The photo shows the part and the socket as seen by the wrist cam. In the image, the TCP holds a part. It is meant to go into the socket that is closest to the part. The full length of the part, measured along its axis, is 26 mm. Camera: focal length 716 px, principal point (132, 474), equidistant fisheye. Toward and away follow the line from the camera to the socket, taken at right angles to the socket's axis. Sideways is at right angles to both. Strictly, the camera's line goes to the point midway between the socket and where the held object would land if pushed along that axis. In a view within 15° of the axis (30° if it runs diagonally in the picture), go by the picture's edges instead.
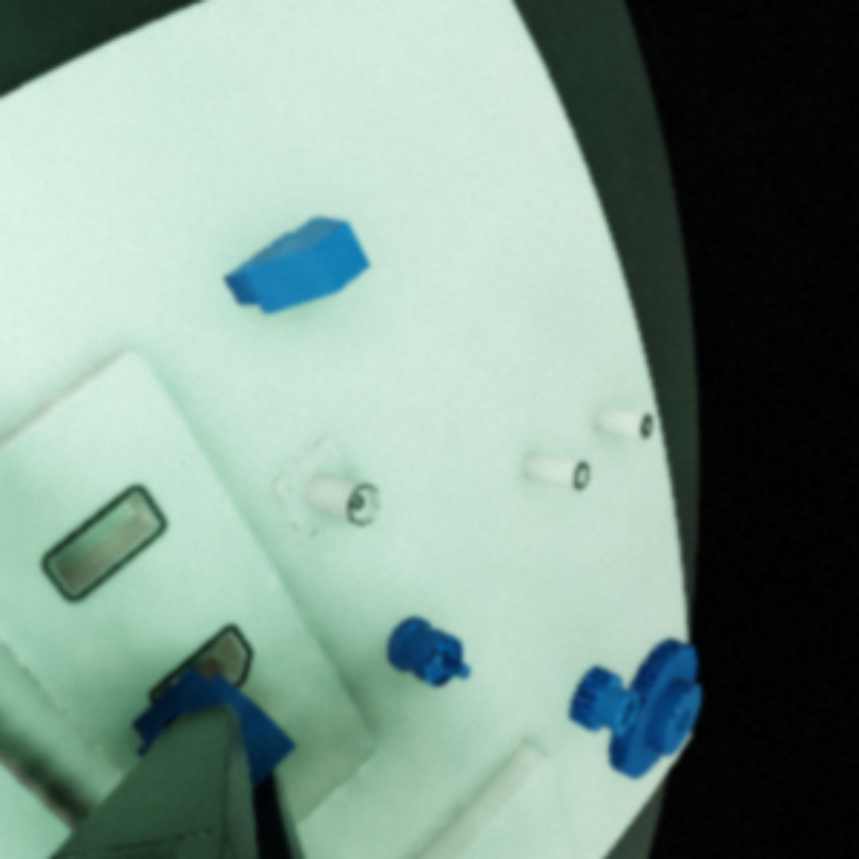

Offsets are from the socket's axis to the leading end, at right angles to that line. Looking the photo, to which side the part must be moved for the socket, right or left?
Right
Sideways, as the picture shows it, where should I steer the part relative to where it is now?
Further right
